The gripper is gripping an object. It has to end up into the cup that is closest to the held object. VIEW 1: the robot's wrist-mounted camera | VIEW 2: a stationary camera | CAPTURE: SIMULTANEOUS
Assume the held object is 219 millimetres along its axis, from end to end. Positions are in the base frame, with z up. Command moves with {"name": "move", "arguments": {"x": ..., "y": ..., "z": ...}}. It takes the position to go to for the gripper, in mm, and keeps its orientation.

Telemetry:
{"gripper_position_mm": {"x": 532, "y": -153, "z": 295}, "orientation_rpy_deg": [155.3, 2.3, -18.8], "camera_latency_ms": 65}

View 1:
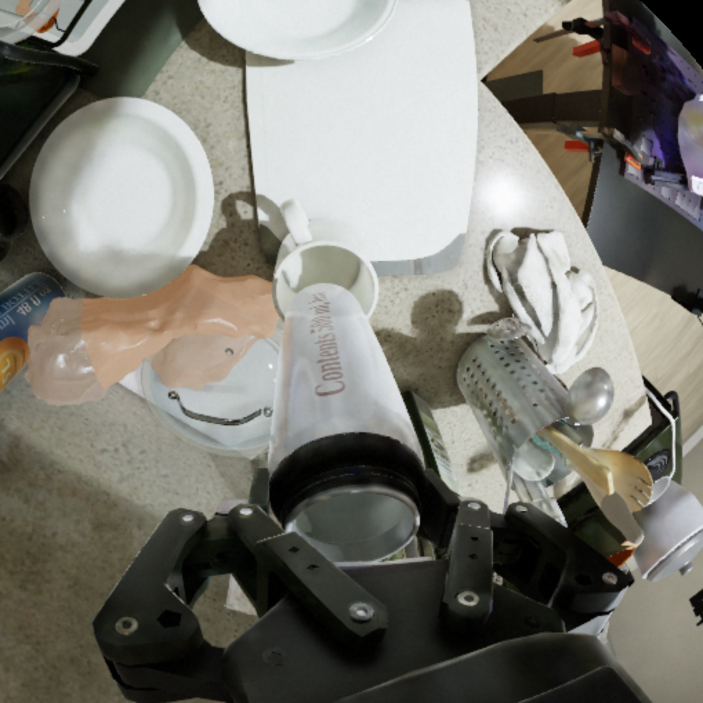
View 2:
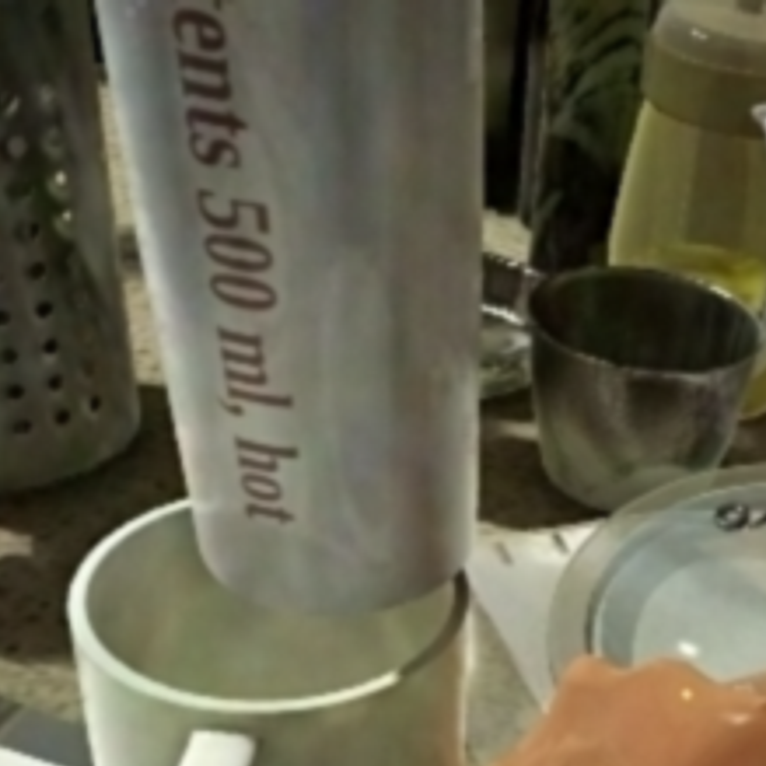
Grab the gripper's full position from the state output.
{"x": 532, "y": -153, "z": 295}

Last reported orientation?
[155.3, 2.3, -18.8]
